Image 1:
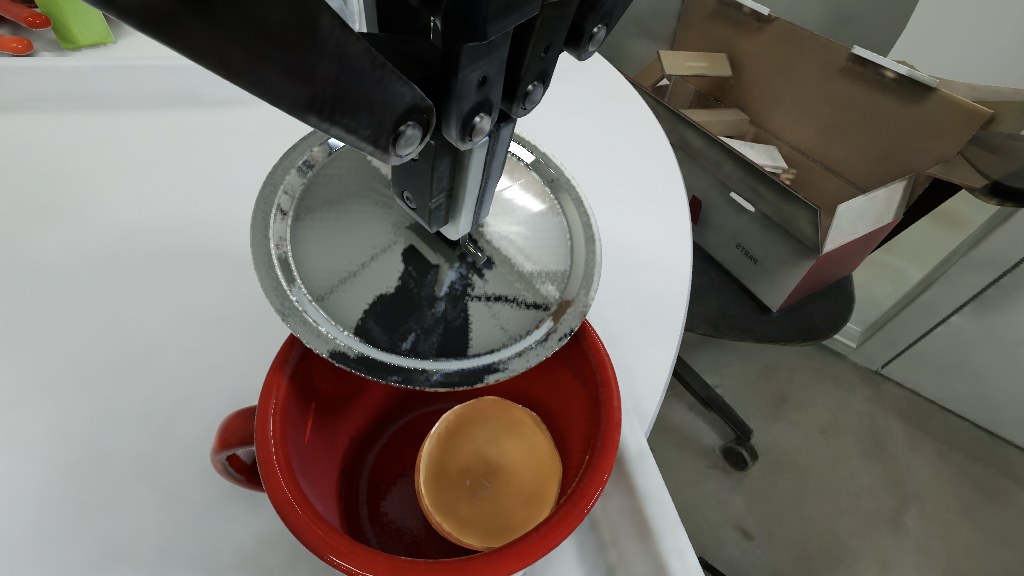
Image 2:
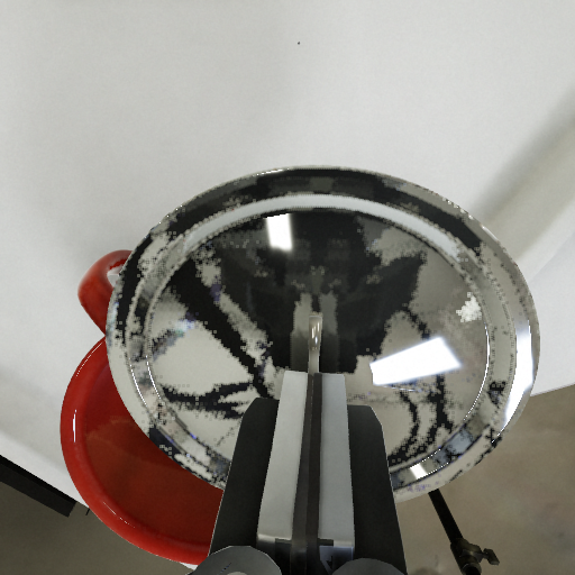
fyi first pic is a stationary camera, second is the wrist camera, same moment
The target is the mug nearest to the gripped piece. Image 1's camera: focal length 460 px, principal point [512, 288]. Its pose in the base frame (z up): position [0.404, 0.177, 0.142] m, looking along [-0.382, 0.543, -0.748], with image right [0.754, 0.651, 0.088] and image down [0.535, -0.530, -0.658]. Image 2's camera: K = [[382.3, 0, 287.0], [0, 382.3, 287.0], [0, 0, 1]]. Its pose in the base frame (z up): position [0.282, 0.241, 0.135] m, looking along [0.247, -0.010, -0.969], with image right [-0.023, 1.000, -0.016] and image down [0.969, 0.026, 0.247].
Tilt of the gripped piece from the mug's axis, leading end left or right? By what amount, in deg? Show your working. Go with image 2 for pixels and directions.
Leading end at [312, 371]
10 mm back along its center line: [311, 399]
If it were straight, that would be at [314, 391]
The difference has a component of 1.4 px left
At about 4.41 px/mm, that's 1.4 / 4.41 = 0.3 mm
Its rear end leans asin(0.3 / 10) = 2° that way, so its leading end points right
Answer: right, 2°
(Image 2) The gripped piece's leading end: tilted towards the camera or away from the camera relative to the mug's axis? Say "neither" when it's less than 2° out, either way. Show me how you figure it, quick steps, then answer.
If it were straight, the gripped piece would be seen about 27° from end-on
It's seen about 40° from end-on
Its rear end leans 40 - 27 = 13° away from the camera, so its leading end points towards the camera
Answer: towards
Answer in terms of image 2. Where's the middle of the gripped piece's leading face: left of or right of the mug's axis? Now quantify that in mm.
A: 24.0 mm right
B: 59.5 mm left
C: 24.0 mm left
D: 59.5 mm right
A
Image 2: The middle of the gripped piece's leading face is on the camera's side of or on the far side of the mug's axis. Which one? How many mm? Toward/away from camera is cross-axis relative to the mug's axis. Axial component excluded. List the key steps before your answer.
Image 2: leading end at [312, 371], mug at [210, 449]
Image 1: leading end at [440, 231], mug at [448, 380]
Let g be the gap along the axis, d the offset away from image 2's camera, and s the offset to the right in image 2
s ≈ 24.0 mm
In image 2 it looks -23.6 mm out along the axis: 0.63 g + 0.77 d - 0.12 s = -23.6
In image 1 it looks 44.4 mm out along the axis: 0.5 g - 0.72 d + 0.49 s = 44.4
Solving: g = 12.2 mm, d = -36.9 mm
Answer: camera's side, 36.9 mm
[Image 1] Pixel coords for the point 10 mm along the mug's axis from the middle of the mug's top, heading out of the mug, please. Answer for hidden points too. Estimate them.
[447, 360]
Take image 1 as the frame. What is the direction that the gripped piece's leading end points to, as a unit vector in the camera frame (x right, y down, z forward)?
[-0.21, 0.48, 0.85]
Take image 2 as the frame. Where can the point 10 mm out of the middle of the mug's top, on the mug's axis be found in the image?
[202, 473]
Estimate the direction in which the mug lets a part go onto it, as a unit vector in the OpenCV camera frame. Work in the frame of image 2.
[0.02, -0.25, 0.97]
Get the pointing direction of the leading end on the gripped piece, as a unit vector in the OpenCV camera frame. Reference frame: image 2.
[0.08, -0.46, 0.89]
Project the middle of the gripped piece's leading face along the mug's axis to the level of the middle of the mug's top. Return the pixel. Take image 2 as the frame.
[310, 351]
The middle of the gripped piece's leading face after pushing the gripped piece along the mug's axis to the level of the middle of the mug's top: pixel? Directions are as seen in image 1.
[441, 259]
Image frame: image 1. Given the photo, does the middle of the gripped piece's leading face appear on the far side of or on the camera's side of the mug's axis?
far side
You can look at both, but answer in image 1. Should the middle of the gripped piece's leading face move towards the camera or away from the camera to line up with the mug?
towards
